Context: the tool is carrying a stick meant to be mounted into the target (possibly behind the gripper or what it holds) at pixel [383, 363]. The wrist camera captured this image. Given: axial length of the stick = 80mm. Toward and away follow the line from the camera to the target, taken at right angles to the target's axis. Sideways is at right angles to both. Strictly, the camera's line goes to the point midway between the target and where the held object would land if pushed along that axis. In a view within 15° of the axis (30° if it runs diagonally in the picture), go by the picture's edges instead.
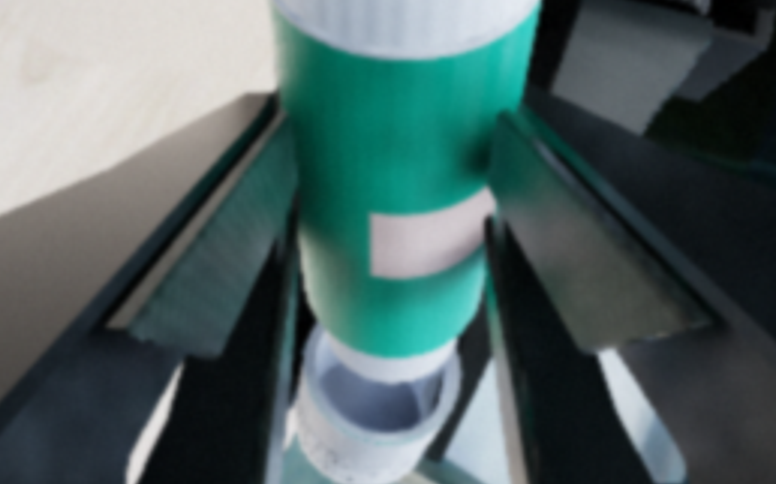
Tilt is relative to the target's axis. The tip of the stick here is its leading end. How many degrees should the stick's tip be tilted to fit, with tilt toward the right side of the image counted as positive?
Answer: -8°

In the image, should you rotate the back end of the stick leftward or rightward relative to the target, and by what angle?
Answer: Rightward, 8°

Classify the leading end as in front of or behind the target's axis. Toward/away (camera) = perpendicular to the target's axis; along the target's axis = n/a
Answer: Behind

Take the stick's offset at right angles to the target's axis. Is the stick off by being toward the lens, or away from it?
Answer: Away from the lens, 2.9 mm.

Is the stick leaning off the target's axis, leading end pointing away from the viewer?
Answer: No

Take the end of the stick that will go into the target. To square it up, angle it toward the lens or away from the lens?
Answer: Away from the lens

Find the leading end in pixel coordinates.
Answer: (391, 318)

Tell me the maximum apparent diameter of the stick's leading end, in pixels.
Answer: 134

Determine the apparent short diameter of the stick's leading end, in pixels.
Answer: 121

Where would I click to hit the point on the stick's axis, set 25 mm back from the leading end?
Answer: (394, 224)

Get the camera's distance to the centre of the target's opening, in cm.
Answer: 13.3 cm

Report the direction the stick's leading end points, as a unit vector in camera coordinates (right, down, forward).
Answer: [0.03, 0.63, 0.78]

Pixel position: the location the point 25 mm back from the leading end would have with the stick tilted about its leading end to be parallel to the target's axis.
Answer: (420, 238)

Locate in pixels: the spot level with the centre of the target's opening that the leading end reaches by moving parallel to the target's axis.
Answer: (381, 344)
